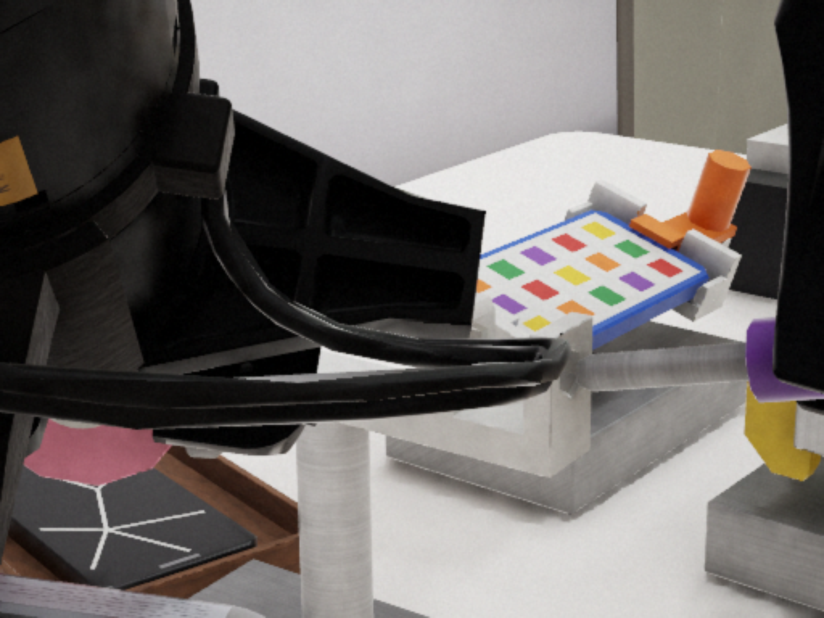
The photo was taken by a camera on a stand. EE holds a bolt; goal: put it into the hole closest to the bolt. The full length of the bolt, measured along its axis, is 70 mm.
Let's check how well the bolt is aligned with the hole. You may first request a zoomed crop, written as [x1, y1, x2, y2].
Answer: [520, 290, 740, 510]
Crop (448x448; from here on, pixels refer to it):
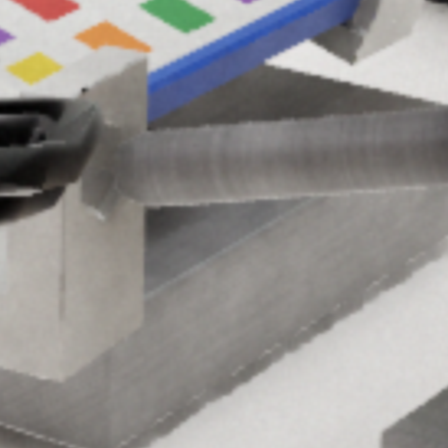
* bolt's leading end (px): (120, 171)
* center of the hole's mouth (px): (106, 165)
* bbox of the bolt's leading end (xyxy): [110, 139, 131, 203]
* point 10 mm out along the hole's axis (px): (190, 184)
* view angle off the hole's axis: 63°
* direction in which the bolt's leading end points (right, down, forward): [-0.91, 0.09, 0.41]
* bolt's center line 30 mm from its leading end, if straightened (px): (381, 229)
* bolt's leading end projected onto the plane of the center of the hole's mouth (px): (105, 167)
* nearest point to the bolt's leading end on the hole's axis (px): (122, 168)
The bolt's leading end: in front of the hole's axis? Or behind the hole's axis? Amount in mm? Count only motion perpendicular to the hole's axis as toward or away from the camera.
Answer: 0 mm
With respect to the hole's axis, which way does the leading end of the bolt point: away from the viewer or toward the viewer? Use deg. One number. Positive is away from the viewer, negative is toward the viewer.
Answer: -7
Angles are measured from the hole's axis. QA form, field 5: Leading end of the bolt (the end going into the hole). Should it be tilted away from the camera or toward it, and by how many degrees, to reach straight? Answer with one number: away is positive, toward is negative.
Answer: 7°
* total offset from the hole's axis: 0 mm
